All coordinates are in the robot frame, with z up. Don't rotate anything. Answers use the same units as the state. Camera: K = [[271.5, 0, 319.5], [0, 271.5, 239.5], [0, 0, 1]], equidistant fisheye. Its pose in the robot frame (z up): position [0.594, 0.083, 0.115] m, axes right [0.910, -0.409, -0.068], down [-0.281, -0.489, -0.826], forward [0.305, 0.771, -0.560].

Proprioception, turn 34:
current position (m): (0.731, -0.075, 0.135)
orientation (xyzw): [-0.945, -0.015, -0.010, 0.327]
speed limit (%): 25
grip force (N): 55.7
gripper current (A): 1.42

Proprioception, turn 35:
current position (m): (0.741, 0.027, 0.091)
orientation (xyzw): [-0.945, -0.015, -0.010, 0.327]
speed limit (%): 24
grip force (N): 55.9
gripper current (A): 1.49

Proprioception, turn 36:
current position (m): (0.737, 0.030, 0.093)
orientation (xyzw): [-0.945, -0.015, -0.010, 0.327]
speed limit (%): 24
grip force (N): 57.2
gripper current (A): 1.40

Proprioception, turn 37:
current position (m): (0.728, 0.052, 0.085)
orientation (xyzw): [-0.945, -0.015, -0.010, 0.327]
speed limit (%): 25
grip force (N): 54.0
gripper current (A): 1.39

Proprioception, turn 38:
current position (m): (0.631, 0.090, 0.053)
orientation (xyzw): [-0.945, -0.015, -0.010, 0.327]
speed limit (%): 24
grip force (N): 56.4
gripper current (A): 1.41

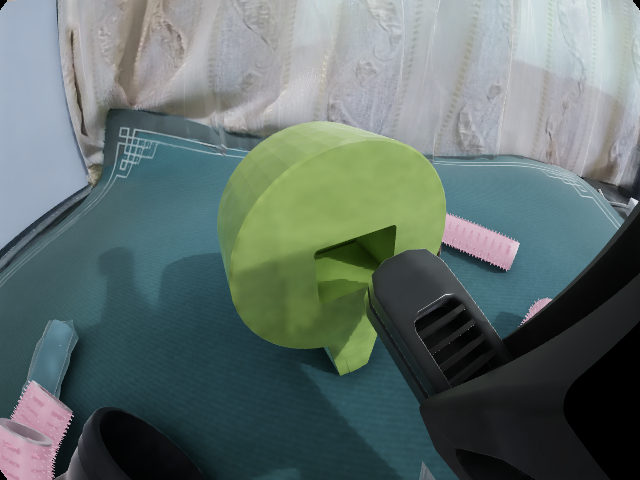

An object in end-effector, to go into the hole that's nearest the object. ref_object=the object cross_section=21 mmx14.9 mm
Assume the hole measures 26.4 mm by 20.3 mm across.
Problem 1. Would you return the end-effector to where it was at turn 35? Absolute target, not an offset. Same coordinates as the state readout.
(0.741, 0.027, 0.091)
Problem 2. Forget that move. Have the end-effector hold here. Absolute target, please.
(0.631, 0.090, 0.053)
